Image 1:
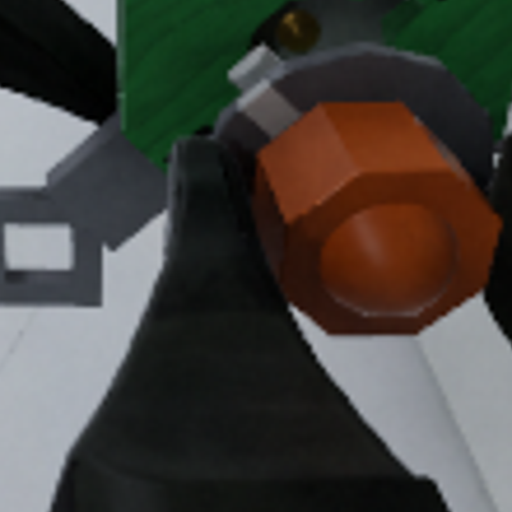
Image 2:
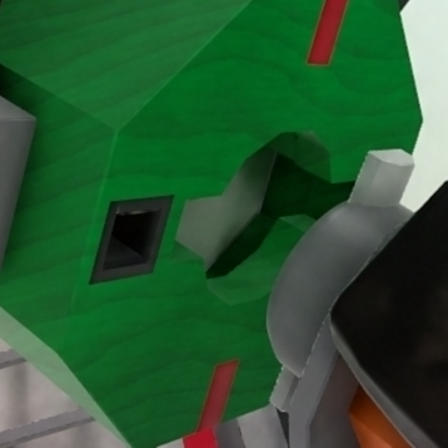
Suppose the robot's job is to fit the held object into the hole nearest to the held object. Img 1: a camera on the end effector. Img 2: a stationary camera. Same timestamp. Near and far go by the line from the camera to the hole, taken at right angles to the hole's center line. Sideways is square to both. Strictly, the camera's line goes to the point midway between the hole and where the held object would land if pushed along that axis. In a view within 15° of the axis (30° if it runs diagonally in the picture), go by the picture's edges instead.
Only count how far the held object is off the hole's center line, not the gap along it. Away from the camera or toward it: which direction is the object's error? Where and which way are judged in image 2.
Toward the camera.
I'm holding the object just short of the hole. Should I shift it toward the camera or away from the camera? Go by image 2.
I should shift it away from the camera.
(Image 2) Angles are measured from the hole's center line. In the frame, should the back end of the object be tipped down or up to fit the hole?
up
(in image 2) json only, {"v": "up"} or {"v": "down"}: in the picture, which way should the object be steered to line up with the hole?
{"v": "up"}
